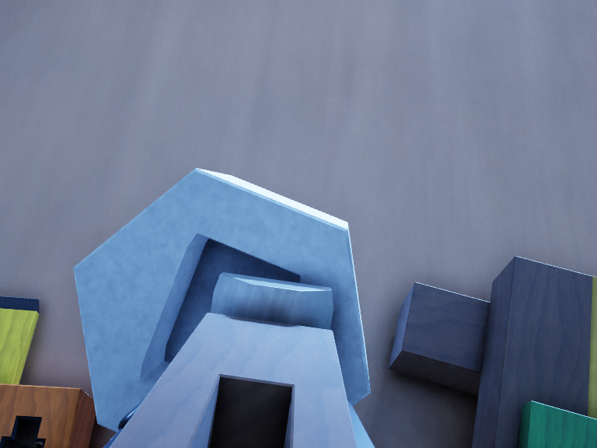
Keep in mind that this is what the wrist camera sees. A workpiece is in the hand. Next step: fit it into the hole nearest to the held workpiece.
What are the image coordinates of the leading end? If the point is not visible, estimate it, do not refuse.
(265, 358)

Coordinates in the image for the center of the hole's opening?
(218, 329)

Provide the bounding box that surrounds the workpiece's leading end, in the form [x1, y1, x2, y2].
[197, 270, 335, 444]

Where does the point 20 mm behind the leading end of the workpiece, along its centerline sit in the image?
(259, 389)

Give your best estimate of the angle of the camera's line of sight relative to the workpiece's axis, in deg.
17

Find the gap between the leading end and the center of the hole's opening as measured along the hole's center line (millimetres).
2

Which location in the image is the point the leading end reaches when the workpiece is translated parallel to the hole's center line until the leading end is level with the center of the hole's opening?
(266, 355)

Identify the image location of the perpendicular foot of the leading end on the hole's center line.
(216, 331)

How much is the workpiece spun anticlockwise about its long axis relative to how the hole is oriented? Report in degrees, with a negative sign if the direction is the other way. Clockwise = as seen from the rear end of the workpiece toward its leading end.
14

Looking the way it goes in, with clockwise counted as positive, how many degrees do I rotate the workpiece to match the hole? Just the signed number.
+14

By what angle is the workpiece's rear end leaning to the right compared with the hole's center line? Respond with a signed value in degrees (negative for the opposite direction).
5

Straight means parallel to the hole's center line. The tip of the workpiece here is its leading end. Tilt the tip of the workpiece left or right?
Right

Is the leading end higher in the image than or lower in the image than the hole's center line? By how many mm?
6 mm lower

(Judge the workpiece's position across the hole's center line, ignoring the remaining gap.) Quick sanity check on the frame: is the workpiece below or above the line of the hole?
Below

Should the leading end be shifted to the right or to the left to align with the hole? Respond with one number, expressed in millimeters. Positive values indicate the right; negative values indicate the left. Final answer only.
-11

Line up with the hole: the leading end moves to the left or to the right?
left

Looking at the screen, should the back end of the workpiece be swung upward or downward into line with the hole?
upward

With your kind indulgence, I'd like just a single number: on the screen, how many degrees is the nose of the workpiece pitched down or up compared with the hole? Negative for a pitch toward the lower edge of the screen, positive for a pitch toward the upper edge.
+2°
